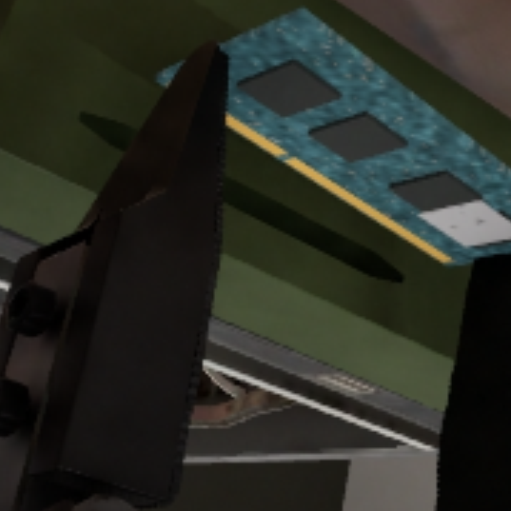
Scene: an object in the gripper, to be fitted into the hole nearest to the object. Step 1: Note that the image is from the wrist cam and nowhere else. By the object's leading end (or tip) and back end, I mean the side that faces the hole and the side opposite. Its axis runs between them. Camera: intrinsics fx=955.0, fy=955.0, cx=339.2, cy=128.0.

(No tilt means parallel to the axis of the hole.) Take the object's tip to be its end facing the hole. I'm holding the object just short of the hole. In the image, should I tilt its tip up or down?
Down

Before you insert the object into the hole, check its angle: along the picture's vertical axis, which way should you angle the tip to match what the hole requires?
Down

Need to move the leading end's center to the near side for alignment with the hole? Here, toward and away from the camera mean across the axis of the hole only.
Yes

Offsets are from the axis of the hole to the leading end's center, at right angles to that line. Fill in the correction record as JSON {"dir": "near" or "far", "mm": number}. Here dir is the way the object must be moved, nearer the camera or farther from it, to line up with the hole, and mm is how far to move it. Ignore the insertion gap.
{"dir": "near", "mm": 2}

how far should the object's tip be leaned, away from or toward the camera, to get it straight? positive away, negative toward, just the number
+5°

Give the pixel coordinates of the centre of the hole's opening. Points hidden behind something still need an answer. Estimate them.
[258, 206]

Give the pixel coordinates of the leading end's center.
[319, 182]

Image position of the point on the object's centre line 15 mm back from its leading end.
[389, 162]

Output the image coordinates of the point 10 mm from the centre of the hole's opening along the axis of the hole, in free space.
[293, 193]

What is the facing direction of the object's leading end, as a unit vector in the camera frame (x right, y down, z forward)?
[-0.72, 0.23, 0.66]

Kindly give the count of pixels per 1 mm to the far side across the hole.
4.7

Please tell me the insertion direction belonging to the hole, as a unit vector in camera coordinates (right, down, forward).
[-0.64, 0.27, 0.72]

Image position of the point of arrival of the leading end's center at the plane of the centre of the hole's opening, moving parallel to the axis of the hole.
[266, 201]

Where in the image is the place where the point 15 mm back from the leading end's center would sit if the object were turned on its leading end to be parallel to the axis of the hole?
[382, 159]
